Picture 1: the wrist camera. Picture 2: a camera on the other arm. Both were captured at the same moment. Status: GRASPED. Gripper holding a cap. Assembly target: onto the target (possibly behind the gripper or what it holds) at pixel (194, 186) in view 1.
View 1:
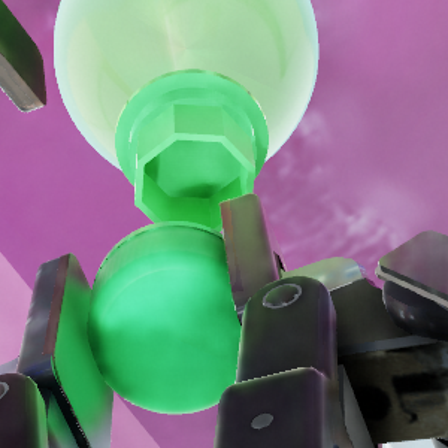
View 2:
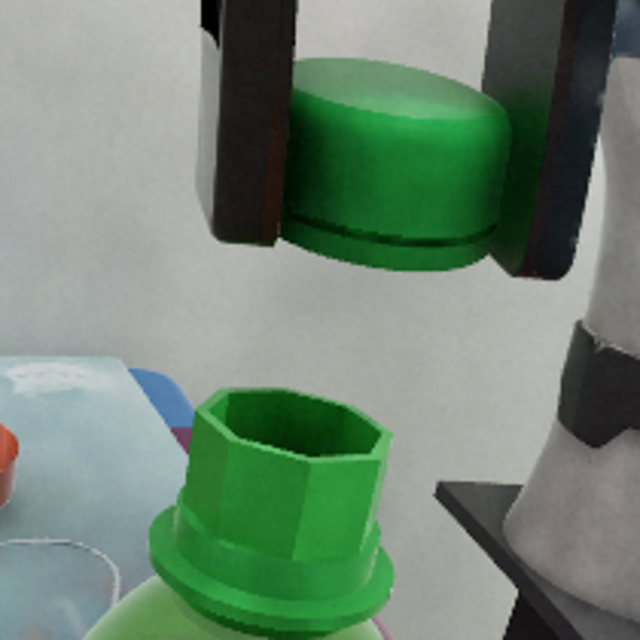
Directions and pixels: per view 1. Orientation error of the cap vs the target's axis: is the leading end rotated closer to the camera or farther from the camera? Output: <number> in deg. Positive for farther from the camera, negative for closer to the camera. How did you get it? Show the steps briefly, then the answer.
Leading end at (175, 299)
10 mm back along its center line: (175, 322)
If it were straight, that would be at (176, 335)
The difference has a component of 11.7 px closer to the camera
At about 4.72 px/mm, that's 11.7 / 4.72 = 2.5 mm
Its rear end leans asin(2.5 / 10) = 14° that way, so its leading end points farther from the camera
=> 14
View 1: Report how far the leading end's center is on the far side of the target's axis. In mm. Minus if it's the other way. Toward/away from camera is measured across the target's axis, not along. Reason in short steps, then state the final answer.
View 1: leading end at (175, 299), target at (194, 186)
View 2: leading end at (370, 216), target at (296, 421)
Let g be the gap along the axis, d the offset away from view 1's camera, and s the offset to the right in view 1
s ≈ -4.3 mm
In view 1 it looks 19.9 mm out along the axis: 0.51 g + 0.86 d + 0.02 s = 19.9
In view 2 it looks 26.0 mm out along the axis: 0.94 g + 0.34 d + 0.03 s = 26.0
Solving: g = 24.7 mm, d = 8.6 mm
=> 8.6
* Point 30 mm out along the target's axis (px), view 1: (199, 276)
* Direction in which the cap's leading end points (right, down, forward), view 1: [-0.03, -0.26, 0.96]
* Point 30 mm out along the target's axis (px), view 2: (333, 172)
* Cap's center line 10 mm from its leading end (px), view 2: (380, 138)
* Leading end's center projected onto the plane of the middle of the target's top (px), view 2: (338, 407)
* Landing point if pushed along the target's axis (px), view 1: (174, 224)
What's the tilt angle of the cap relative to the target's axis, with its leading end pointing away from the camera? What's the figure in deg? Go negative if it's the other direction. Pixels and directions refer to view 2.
14
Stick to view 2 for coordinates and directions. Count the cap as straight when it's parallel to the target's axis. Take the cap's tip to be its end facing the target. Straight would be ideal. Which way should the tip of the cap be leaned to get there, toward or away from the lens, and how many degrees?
Toward the lens, 14°
